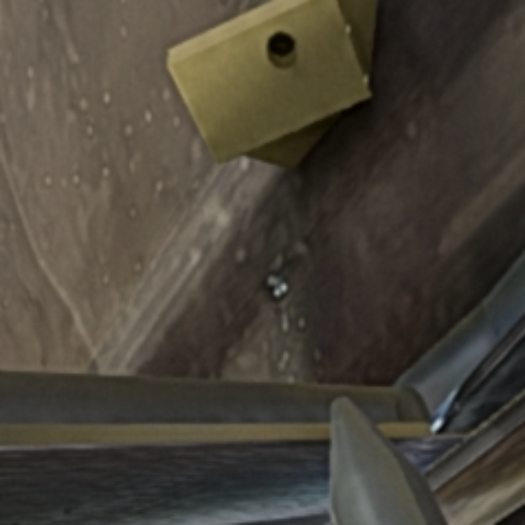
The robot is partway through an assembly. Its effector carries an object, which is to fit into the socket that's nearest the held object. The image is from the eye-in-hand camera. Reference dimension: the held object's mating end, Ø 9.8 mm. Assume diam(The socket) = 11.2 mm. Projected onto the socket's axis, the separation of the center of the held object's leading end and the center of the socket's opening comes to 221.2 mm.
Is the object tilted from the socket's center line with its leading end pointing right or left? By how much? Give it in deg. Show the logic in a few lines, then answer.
Leading end at (341, 404)
20 mm back along its center line: (363, 458)
If it were straight, that would be at (351, 465)
The difference has a component of 12.7 px right
At about 5.37 px/mm, that's 12.7 / 5.37 = 2.4 mm
Its tail end leans asin(2.4 / 20) = 7° that way, so its leading end points left
Final answer: Left, 7 degrees

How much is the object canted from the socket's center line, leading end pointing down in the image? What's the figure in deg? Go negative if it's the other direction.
+3

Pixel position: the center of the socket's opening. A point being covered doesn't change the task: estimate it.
(282, 50)

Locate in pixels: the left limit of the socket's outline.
(266, 51)

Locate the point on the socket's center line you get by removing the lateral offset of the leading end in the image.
(339, 403)

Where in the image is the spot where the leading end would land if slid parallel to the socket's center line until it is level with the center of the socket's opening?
(283, 51)

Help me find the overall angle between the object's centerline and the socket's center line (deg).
7 degrees
